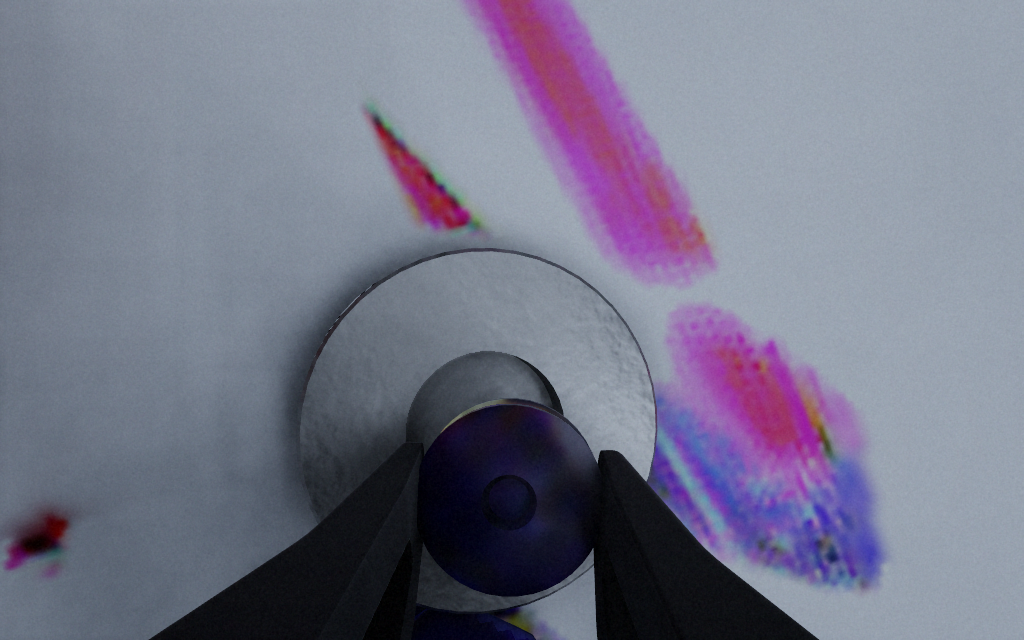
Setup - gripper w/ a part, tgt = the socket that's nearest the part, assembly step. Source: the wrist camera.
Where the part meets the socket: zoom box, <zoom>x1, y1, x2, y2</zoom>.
<zoom>340, 210, 770, 640</zoom>
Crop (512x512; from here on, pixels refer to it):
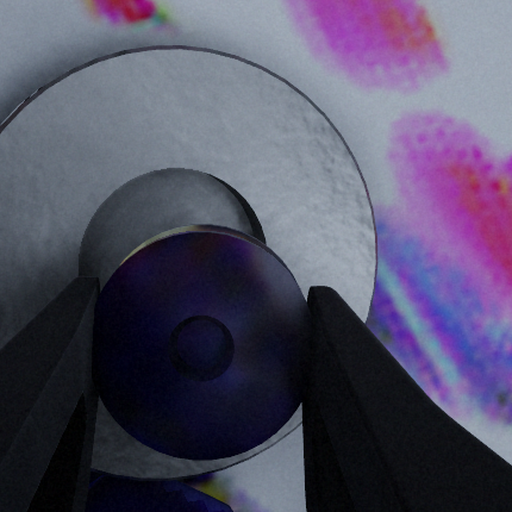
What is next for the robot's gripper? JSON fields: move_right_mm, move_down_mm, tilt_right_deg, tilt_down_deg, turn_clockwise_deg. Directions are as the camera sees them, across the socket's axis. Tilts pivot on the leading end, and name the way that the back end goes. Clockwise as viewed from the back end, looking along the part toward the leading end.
{"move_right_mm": -1.3, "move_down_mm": -6.2, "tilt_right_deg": 14, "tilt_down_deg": 1, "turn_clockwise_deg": 0}
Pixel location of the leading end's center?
[203, 327]
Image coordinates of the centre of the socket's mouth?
[175, 264]
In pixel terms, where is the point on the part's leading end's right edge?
[307, 327]
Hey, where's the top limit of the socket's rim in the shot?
[175, 168]
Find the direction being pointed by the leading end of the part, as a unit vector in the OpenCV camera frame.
[0.02, 0.00, 1.00]
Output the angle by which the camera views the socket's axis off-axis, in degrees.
15 degrees
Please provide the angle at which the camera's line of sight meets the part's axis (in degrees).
13 degrees
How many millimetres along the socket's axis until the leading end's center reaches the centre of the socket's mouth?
Hard to tell from nearly end-on: probably 9 to 23 mm. A look from the side would settle it.
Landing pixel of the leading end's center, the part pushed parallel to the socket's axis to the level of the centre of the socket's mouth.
[184, 306]
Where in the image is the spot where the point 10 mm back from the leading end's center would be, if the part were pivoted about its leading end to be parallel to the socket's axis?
[221, 346]
